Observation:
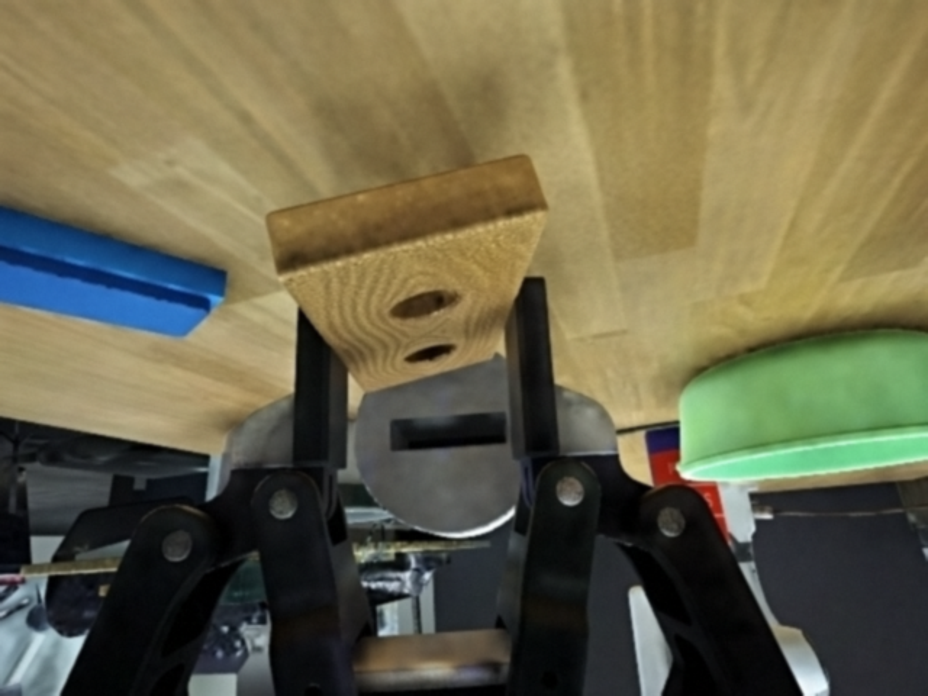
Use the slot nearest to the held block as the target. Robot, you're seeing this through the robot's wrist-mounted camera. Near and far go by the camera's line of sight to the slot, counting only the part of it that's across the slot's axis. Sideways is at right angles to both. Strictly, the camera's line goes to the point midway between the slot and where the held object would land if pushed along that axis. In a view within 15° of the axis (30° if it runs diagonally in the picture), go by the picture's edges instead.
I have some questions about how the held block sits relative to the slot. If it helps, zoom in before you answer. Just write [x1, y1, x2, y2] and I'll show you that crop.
[180, 70, 630, 520]
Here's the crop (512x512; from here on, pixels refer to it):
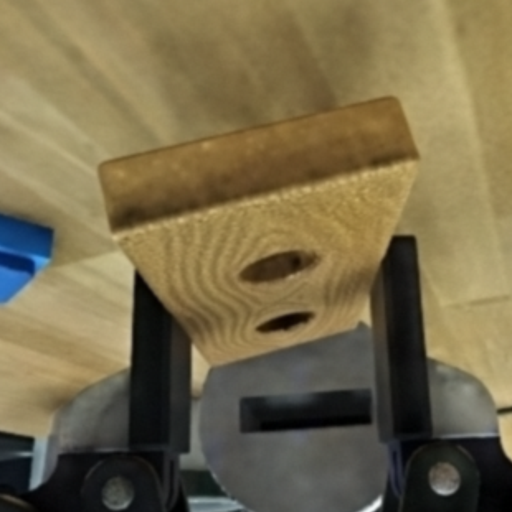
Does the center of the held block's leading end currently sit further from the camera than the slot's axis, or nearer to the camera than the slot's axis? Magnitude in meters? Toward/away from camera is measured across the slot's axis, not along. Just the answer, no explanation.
0.0160 m further
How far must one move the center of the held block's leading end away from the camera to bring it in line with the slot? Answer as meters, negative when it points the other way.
-0.0160
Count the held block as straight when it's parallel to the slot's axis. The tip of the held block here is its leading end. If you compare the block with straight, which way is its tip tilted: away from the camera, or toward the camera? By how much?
Away from the camera, 7 degrees
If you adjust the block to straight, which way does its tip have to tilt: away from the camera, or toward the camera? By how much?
Toward the camera, 7 degrees
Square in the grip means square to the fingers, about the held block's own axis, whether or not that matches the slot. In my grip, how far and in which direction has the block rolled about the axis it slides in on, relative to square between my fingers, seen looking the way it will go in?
14° counterclockwise
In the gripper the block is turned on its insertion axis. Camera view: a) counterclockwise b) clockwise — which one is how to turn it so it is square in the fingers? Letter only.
b
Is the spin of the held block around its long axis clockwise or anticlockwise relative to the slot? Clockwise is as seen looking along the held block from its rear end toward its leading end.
Anticlockwise
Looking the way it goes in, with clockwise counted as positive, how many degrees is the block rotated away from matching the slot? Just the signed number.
-13
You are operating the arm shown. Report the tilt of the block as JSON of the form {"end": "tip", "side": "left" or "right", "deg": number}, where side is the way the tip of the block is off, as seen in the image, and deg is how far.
{"end": "tip", "side": "left", "deg": 3}
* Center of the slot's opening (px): (306, 410)
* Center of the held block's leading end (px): (279, 330)
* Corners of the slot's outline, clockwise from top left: (239, 397), (372, 387), (375, 423), (239, 433)
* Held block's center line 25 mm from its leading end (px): (276, 303)
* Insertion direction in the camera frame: [0.06, 0.35, 0.93]
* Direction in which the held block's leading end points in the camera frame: [-0.04, 0.26, 0.96]
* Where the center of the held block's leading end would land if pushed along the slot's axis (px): (292, 362)
